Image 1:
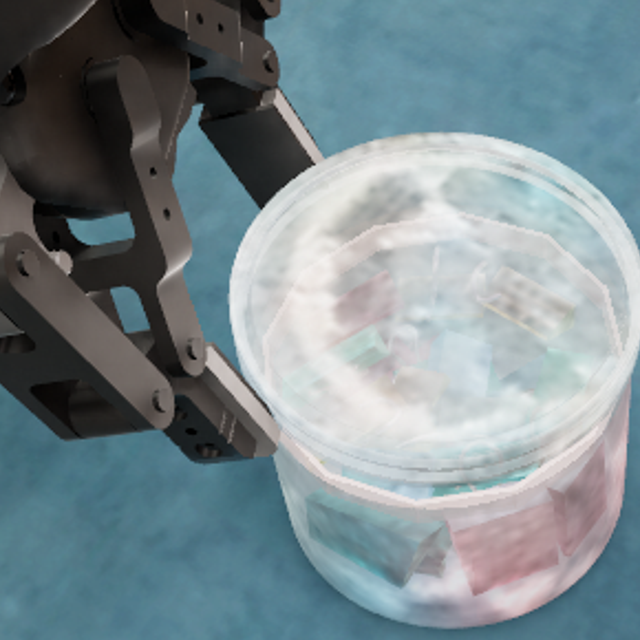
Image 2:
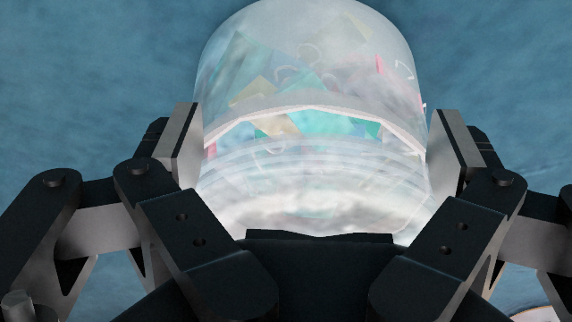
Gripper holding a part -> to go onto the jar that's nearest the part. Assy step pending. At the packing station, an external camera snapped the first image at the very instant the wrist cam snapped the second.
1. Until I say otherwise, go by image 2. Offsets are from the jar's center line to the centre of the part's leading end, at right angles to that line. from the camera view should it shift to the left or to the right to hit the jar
to the left

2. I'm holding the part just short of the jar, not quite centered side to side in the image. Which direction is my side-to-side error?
Rightward.

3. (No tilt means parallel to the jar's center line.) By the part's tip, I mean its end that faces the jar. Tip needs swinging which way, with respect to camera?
Away from the camera.

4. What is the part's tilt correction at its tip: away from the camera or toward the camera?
The tip needs 3° away from the camera.
